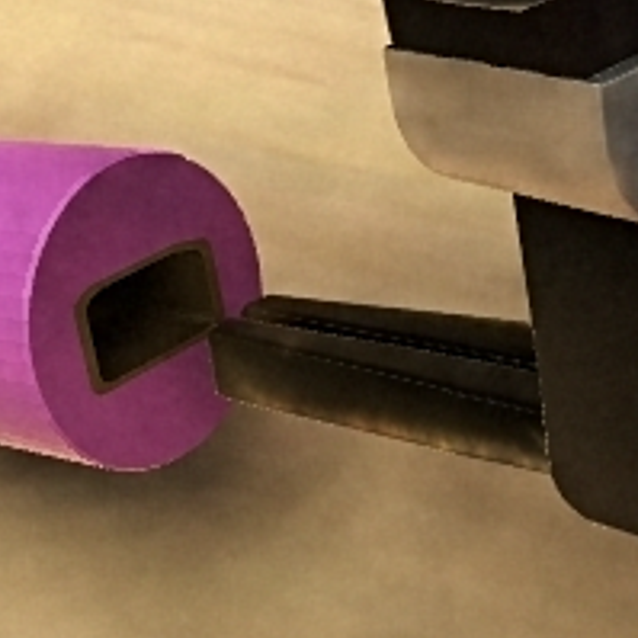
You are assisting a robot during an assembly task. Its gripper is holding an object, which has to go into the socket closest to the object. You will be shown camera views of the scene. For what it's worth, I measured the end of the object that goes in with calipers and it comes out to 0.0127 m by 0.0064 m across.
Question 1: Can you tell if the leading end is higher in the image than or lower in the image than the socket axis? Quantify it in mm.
lower, 1.5 mm
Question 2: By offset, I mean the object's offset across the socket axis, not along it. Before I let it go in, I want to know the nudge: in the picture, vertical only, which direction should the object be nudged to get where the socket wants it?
Up
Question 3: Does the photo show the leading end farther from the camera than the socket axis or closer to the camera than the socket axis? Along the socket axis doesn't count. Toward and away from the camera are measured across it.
farther
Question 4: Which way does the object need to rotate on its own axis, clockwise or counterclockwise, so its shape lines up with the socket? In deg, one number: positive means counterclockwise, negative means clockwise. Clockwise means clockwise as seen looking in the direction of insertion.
2
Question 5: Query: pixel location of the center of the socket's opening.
(152, 312)
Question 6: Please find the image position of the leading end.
(236, 341)
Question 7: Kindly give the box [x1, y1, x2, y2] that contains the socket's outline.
[88, 250, 213, 379]
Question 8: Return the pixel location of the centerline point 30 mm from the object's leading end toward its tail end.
(521, 388)
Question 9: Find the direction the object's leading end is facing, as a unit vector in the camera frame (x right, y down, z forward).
[-0.73, -0.12, 0.67]
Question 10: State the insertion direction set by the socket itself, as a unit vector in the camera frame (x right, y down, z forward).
[-0.73, -0.11, 0.67]
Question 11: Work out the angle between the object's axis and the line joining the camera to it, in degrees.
47°
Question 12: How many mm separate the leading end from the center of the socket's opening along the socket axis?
8.9 mm
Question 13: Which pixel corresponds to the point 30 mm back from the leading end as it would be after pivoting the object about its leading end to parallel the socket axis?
(520, 385)
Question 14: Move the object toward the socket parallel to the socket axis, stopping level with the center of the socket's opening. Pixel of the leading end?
(165, 331)
